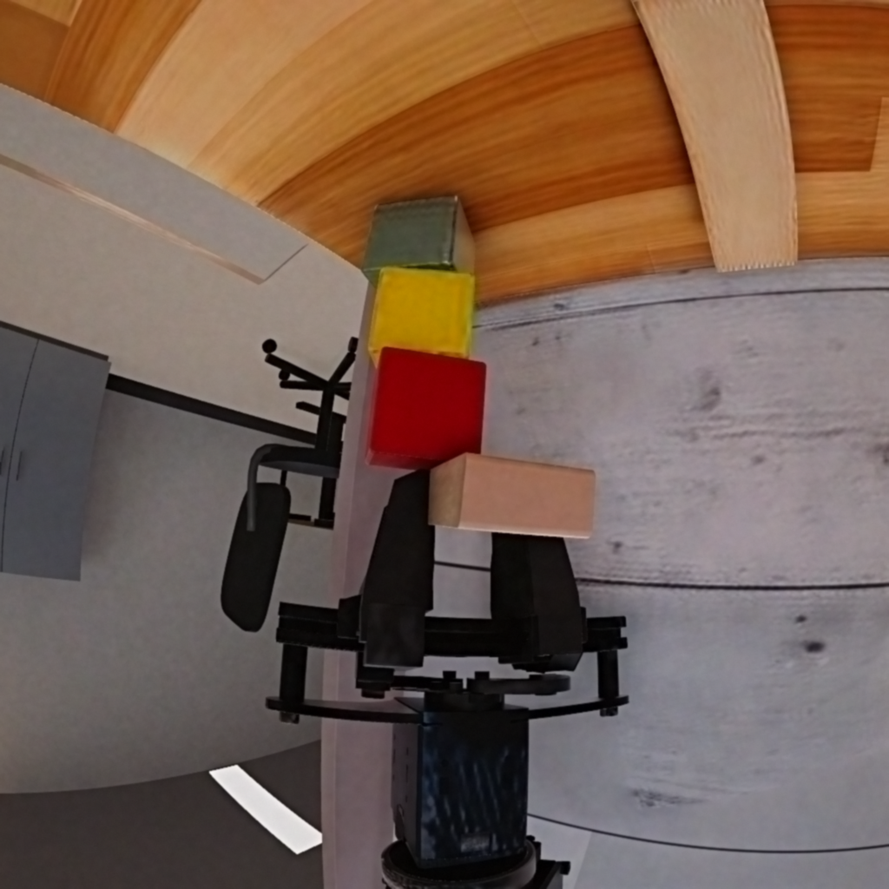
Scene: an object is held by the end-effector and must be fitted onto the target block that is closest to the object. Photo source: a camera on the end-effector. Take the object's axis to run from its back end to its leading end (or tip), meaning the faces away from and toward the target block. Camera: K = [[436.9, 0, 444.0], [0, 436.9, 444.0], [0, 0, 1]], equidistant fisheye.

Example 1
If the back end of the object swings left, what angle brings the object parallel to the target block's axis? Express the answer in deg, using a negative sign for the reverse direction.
-1
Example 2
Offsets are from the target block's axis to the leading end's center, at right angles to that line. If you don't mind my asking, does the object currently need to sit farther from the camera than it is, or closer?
closer
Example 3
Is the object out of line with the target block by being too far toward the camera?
No
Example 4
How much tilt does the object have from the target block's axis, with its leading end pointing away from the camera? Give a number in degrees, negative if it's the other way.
0
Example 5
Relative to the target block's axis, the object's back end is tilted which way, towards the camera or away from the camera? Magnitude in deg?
0 degrees
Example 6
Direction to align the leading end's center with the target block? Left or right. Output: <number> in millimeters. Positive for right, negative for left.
-15.9
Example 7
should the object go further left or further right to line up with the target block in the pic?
further left
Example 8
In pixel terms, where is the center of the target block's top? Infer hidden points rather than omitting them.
[417, 464]
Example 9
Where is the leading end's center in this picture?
[470, 478]
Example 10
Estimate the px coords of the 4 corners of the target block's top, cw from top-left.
[368, 451], [481, 465], [454, 474], [363, 464]
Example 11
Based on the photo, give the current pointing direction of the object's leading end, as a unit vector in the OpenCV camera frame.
[0.10, -0.98, 0.18]
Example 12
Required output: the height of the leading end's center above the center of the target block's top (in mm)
2.1 mm
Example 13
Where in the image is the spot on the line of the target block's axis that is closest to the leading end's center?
[416, 472]
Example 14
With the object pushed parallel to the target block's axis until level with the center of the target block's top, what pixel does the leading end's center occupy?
[471, 471]
